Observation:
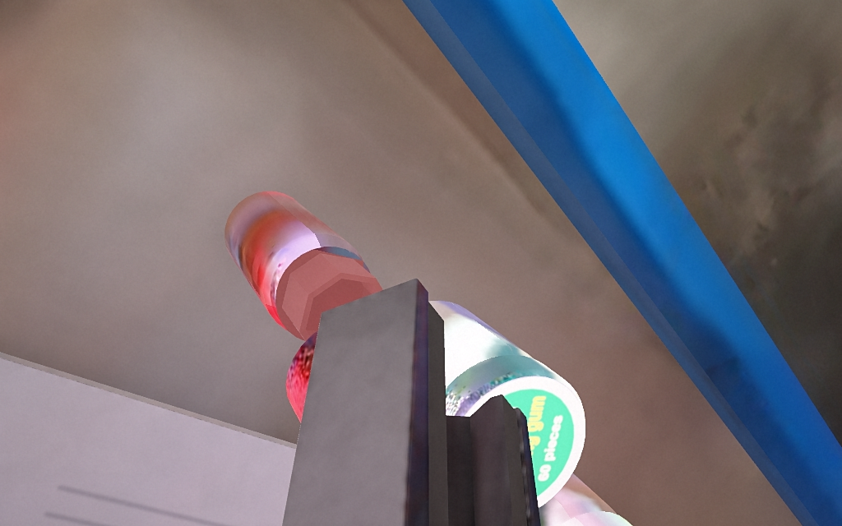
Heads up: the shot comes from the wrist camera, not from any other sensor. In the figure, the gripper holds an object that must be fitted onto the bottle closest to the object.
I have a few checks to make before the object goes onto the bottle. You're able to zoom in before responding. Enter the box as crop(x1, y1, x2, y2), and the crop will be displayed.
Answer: crop(220, 190, 460, 430)
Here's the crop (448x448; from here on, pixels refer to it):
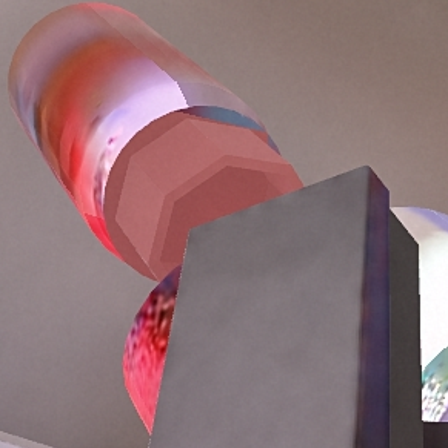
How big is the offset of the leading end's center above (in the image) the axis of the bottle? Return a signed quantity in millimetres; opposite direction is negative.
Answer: -4
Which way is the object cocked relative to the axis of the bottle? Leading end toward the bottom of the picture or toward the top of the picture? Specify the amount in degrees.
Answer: Up, 12 deg
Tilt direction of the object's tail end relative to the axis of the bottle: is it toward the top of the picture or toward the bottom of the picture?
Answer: Down
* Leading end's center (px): (242, 335)
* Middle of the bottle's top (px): (237, 241)
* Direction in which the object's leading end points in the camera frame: [-0.45, -0.45, 0.77]
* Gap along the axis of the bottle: 18 mm
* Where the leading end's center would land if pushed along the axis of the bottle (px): (196, 278)
